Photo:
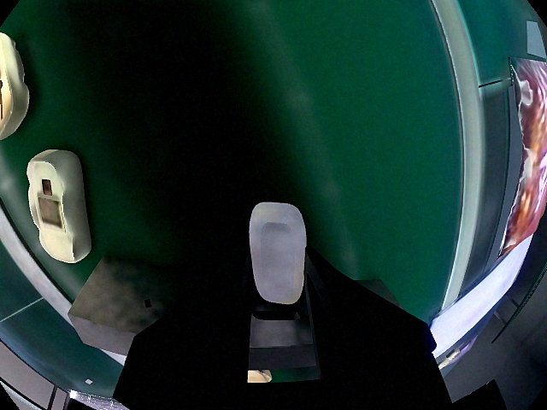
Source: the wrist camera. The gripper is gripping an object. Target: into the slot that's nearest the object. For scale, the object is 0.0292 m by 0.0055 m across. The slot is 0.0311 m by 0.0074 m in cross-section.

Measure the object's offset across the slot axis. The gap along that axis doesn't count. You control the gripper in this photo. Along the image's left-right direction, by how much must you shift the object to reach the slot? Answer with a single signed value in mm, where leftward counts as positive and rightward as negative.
-2.2 mm
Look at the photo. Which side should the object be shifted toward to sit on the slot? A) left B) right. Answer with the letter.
B
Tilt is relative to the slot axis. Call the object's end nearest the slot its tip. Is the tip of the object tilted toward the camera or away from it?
away
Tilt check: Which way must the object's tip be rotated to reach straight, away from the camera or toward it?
The tip must be rotated 12° toward the camera.
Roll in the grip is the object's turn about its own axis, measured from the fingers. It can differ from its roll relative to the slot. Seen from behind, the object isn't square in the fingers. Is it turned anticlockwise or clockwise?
clockwise
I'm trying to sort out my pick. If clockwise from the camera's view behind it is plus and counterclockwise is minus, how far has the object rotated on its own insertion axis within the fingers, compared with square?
13°
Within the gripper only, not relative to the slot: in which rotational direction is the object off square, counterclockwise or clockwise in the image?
Clockwise
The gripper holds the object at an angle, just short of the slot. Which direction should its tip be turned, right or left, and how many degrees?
Left, 12 degrees
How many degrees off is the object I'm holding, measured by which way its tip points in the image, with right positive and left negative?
12°
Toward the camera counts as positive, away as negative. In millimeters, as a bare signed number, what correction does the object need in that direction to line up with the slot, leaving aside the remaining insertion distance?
5.6
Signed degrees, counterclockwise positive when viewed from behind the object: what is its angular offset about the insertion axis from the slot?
-22
